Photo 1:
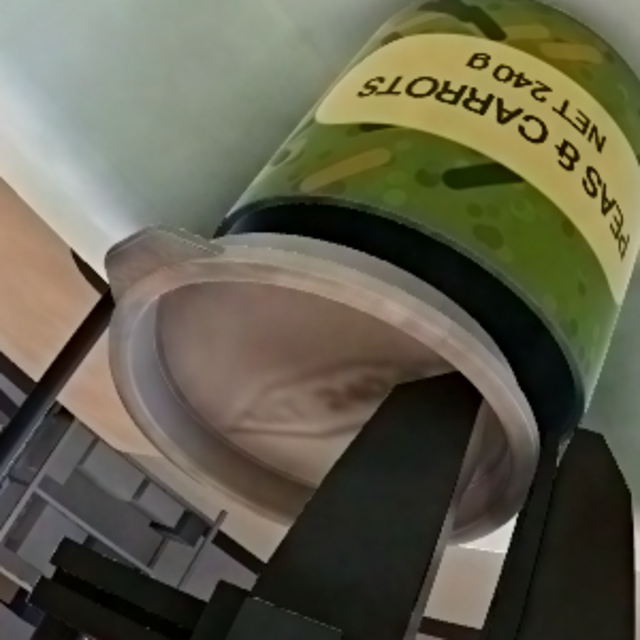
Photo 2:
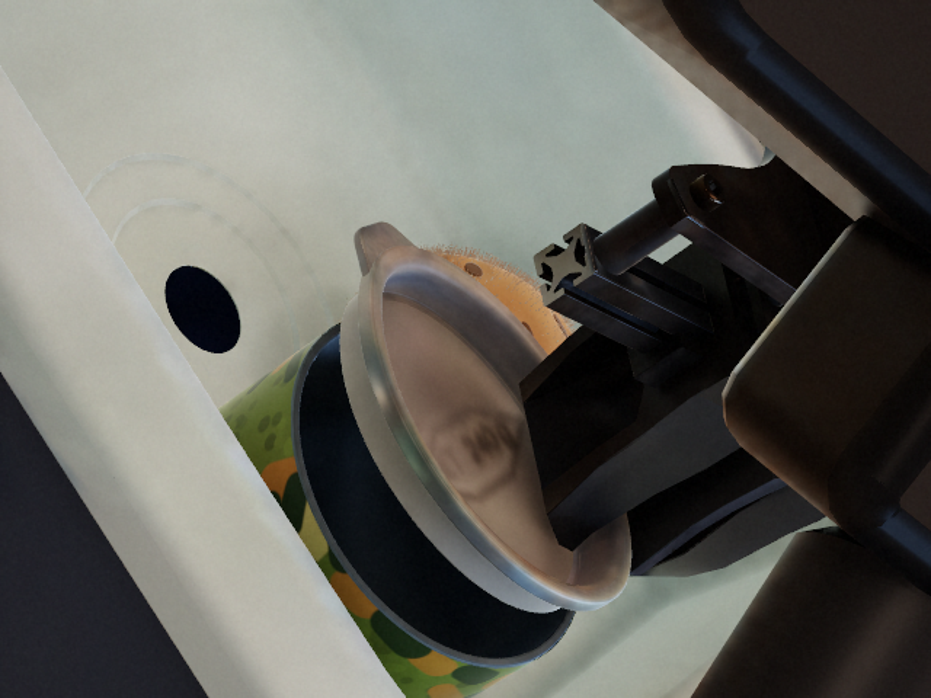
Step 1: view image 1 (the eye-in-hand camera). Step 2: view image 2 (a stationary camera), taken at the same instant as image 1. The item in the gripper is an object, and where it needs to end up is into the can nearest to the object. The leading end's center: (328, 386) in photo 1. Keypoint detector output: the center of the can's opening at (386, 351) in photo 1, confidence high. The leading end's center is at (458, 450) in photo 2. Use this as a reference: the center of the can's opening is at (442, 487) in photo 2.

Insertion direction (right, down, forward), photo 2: [-0.67, 0.46, 0.59]
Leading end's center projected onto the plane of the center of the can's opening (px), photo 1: (356, 338)
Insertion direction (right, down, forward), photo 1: [0.43, -0.75, 0.50]
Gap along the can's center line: 9.5 mm
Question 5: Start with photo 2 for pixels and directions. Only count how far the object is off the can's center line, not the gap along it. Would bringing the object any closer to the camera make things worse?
Yes
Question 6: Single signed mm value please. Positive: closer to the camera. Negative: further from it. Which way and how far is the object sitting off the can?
3.6
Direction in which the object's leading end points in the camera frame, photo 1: [0.26, -0.71, 0.65]
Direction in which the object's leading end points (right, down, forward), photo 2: [-0.76, 0.52, 0.39]
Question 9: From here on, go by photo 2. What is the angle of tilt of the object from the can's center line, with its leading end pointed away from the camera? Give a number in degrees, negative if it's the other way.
-13
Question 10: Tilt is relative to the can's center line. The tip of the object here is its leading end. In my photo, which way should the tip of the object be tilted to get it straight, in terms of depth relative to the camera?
Away from the camera
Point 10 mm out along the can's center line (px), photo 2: (484, 460)
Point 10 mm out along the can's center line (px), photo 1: (357, 403)
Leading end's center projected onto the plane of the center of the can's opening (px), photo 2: (419, 476)
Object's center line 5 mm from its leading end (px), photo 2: (482, 434)
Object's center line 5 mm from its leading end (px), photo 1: (318, 413)
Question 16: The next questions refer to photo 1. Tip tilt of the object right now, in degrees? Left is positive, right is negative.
+7°
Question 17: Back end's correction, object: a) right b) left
b
